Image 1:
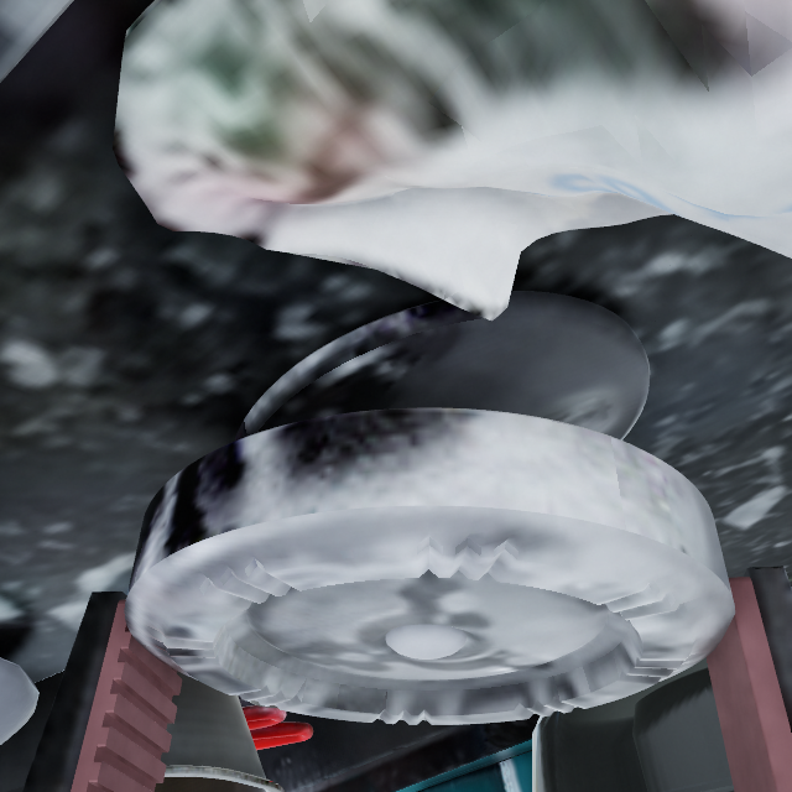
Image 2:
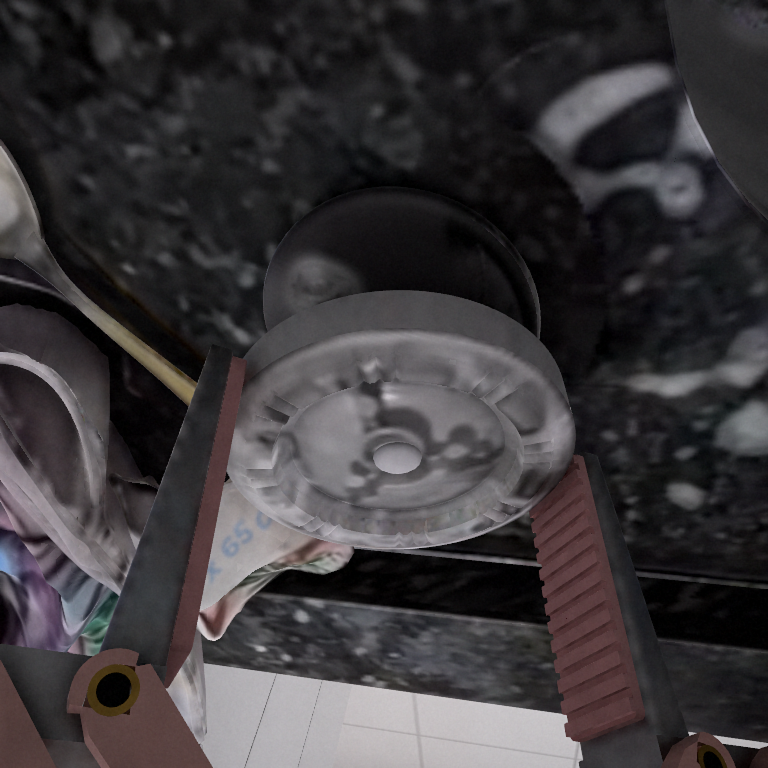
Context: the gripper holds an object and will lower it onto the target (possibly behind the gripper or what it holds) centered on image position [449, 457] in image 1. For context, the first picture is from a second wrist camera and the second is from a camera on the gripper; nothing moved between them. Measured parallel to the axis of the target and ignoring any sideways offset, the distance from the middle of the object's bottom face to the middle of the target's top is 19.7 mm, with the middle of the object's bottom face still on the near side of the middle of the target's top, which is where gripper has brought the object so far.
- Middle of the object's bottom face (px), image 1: (425, 562)
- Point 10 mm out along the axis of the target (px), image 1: (467, 510)
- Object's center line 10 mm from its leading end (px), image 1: (425, 631)
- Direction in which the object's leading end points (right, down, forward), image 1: [0.01, -0.81, 0.58]
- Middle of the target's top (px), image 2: (395, 331)
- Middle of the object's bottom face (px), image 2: (396, 420)
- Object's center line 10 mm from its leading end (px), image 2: (397, 454)
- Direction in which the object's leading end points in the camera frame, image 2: [-0.01, -0.72, 0.69]
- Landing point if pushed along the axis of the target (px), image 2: (409, 372)
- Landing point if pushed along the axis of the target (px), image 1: (392, 444)
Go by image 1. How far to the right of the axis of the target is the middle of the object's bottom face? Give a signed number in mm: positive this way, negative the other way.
-8.2
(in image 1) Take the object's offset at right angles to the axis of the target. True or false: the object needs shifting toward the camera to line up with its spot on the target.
False
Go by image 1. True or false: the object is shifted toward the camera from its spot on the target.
True
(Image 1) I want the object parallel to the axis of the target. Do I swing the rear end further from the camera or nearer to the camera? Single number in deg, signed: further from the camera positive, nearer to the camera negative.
4
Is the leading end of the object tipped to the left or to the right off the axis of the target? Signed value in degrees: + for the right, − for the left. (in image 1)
14
